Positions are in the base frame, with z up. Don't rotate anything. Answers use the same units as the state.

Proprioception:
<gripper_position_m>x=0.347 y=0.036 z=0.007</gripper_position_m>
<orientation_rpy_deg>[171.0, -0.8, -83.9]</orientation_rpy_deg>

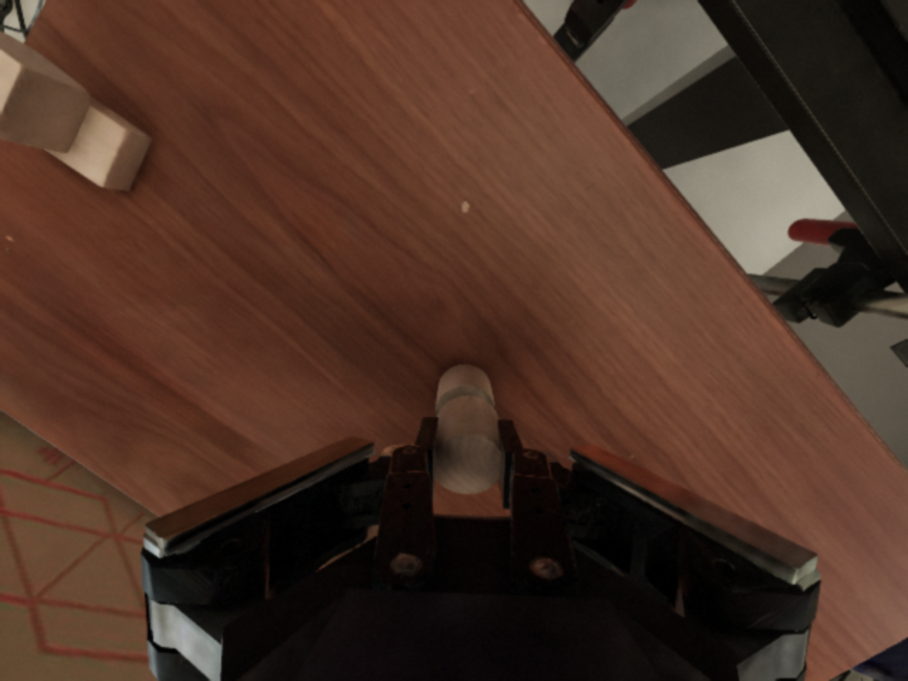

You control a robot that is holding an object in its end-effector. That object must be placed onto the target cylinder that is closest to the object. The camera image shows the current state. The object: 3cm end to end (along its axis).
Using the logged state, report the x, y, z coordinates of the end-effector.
x=0.347 y=0.036 z=0.007
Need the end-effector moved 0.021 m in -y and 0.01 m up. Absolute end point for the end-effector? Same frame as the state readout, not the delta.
x=0.347 y=0.015 z=0.017
